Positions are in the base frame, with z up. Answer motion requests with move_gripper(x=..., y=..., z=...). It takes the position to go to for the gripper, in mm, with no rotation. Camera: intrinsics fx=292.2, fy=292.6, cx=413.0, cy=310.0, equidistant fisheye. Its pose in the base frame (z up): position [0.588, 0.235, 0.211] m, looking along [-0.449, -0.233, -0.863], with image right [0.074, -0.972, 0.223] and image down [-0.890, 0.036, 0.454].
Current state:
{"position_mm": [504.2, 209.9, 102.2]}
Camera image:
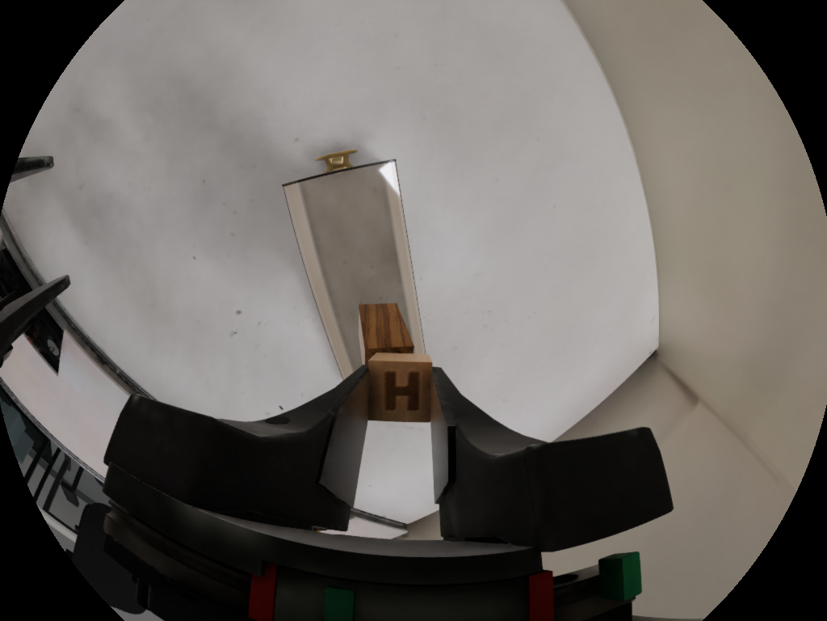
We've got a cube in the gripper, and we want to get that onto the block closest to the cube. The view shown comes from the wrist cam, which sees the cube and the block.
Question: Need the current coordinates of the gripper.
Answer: [504.2, 209.9, 102.2]
